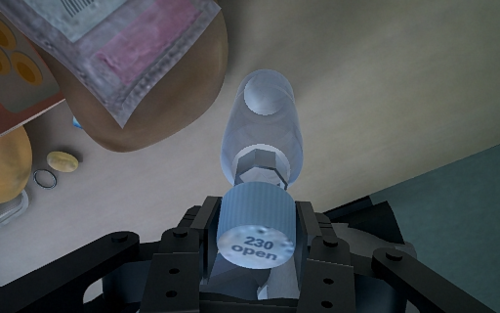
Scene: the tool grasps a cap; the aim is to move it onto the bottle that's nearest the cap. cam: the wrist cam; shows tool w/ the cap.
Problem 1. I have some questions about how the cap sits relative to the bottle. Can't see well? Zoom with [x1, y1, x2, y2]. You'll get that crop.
[180, 110, 330, 260]
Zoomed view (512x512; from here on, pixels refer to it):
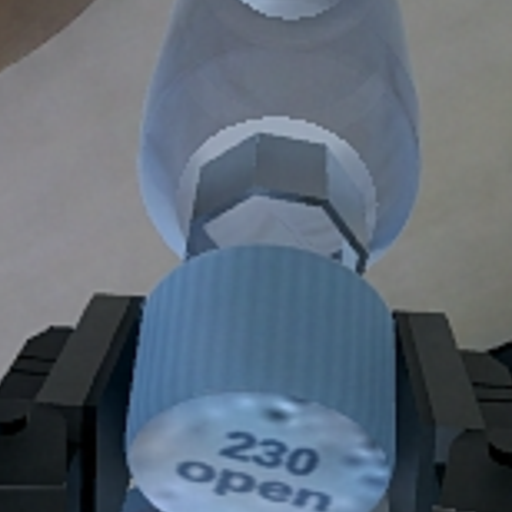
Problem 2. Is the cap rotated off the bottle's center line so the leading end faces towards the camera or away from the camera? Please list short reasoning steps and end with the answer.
If it were straight, the cap would be seen about 35° from end-on
It's seen about 50° from end-on
Its tail end leans 50 - 35 = 15° away from the camera, so its leading end points towards the camera
=> Towards
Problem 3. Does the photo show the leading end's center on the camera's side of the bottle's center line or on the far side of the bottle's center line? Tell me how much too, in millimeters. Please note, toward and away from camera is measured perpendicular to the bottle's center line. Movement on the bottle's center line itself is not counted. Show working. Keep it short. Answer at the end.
Leading end at [267, 329], bottle at [272, 270]
Gap along the axis ≈ 18.1 mm
Pushed straight on, it lands at [272, 258]
Its miss has a component of 11.4 px towards the camera
Scale that way ≈ 5.78 px/mm
Offset = 11.4 / 5.78 = 2.0 mm
=> Camera's side, 2.0 mm
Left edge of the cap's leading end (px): [141, 320]
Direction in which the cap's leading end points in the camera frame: [0.07, -0.66, 0.75]
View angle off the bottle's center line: 32°
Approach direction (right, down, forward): [0.06, -0.44, 0.89]
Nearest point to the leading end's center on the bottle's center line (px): [268, 341]
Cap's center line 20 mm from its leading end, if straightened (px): [262, 425]
